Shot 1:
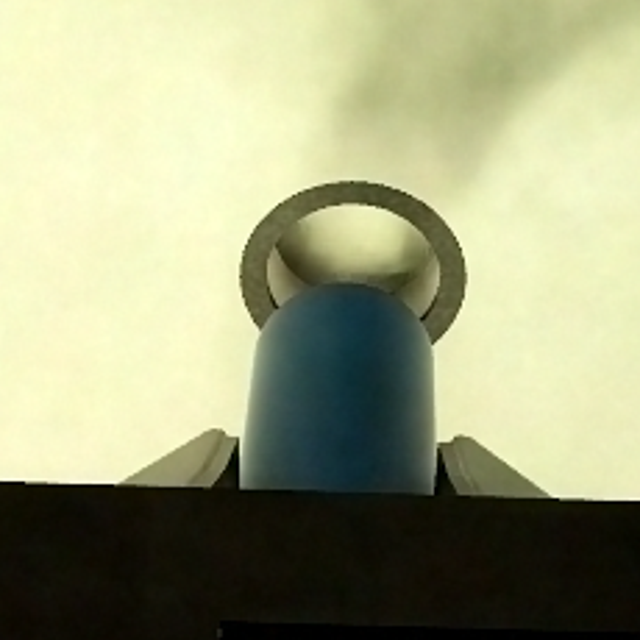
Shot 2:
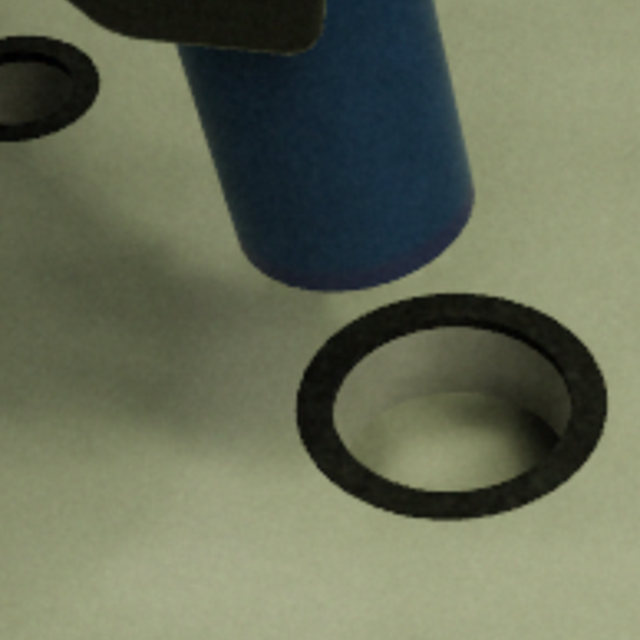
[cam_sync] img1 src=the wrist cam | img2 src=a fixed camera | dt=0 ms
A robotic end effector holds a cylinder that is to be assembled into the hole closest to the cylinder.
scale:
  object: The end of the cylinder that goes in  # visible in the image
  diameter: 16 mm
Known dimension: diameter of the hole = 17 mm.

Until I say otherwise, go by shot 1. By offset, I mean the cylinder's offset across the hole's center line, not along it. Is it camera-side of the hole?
Yes.

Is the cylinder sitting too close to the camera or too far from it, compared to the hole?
Too close

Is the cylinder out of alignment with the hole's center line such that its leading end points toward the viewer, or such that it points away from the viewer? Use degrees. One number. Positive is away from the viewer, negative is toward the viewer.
8

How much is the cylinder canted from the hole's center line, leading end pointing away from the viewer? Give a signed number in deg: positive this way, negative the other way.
8

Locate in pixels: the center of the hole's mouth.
[353, 278]

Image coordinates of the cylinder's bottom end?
[343, 361]

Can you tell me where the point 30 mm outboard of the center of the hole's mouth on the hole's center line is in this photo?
[339, 508]

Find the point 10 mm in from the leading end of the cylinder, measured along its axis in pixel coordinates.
[340, 429]

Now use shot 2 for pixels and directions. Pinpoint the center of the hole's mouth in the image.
[452, 401]

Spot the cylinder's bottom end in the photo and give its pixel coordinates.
[356, 212]

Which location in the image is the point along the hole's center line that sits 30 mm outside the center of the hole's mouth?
[433, 74]

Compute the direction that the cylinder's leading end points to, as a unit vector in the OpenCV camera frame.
[0.10, 0.63, 0.77]

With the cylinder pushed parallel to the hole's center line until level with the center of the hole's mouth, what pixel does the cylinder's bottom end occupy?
[374, 405]

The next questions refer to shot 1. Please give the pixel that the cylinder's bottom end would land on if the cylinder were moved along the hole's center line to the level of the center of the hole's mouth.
[352, 230]

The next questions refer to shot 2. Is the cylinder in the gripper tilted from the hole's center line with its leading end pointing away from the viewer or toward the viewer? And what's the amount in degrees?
1° toward

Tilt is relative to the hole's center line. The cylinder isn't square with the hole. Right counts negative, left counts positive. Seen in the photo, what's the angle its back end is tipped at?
8°

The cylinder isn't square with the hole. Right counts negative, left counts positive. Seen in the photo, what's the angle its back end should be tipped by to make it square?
-8°
